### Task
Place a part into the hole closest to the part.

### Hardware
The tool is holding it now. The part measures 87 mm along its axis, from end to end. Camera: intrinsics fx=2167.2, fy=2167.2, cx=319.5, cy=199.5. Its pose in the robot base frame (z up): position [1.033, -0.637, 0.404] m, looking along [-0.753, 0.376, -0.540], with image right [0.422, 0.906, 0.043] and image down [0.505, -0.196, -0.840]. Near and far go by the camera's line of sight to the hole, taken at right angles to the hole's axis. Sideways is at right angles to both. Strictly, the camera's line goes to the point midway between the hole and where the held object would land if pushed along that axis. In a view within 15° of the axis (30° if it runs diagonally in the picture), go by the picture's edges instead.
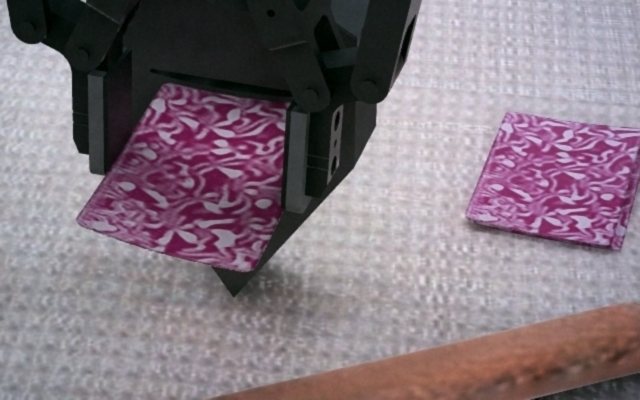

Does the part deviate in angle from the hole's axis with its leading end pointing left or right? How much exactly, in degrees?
Left, 3 degrees
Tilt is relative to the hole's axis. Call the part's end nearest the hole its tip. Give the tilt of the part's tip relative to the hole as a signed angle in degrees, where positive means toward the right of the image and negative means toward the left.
-3°
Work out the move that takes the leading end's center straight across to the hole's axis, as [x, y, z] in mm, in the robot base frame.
[-3.9, -4.5, 0.7]
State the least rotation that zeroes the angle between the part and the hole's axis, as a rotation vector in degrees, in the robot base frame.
[-4, -4, -1]
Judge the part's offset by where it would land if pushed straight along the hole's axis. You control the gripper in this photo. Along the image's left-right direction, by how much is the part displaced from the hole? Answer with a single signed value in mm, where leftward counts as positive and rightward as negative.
-5.7 mm
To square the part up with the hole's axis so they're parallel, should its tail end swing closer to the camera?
Yes
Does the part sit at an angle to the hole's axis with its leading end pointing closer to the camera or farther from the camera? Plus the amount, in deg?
Closer, 5 degrees
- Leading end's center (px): x=245, y=95
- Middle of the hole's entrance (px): x=231, y=85
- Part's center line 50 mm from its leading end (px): x=199, y=182
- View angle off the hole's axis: 34 degrees
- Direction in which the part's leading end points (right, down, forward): [0.26, -0.59, 0.76]
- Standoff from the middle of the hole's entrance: 3.2 mm
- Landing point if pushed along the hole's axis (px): x=248, y=90
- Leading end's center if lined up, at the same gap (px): x=228, y=90
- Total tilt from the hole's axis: 6 degrees
